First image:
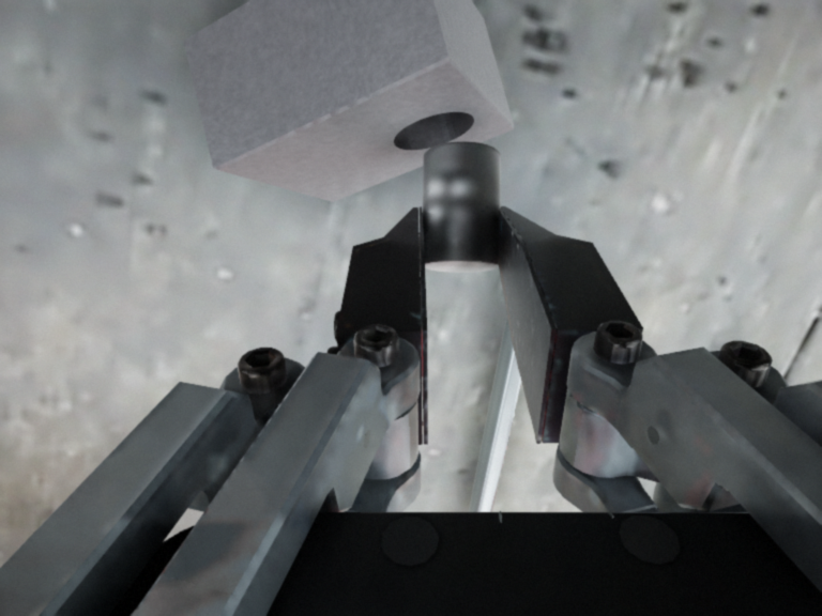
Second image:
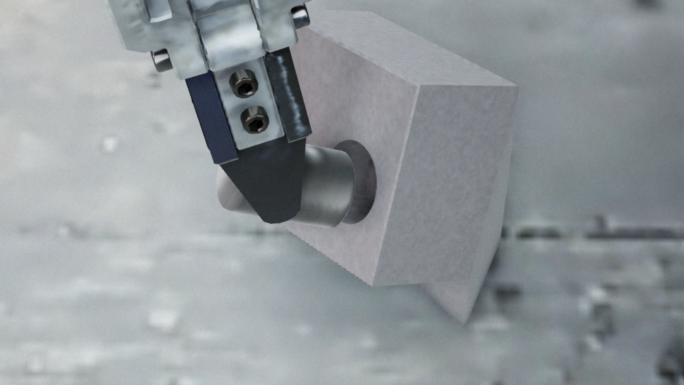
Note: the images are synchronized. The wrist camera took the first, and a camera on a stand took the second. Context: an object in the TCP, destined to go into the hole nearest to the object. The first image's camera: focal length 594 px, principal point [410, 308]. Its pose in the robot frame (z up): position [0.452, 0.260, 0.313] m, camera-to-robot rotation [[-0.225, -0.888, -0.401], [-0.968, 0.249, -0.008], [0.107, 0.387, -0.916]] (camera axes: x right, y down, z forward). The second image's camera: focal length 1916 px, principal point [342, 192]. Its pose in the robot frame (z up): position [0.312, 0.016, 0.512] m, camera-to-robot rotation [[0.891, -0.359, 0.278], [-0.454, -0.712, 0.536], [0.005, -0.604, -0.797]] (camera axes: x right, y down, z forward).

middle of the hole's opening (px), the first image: [433, 132]
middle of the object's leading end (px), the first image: [462, 154]
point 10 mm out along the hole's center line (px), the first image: [445, 174]
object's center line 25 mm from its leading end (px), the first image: [460, 266]
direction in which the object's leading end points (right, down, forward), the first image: [0.02, -1.00, 0.07]
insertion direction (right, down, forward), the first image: [-0.25, -0.96, 0.09]
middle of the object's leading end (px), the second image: [337, 189]
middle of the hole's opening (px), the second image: [349, 181]
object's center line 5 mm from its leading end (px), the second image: [317, 186]
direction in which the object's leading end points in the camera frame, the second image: [0.88, 0.16, 0.45]
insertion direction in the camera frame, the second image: [0.78, -0.02, 0.63]
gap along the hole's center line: 7.2 mm
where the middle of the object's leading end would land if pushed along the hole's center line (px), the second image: [363, 189]
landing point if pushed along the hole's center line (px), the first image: [453, 123]
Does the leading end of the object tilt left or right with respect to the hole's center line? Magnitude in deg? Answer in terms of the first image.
right, 15°
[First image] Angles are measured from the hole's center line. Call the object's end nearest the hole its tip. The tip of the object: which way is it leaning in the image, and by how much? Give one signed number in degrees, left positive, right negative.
-15°
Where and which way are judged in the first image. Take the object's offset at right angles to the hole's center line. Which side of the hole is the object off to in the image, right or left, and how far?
Right, 4.7 mm
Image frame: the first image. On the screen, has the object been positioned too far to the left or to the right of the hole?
It has been positioned too far to the right.
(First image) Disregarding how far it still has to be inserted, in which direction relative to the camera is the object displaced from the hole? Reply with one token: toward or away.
toward
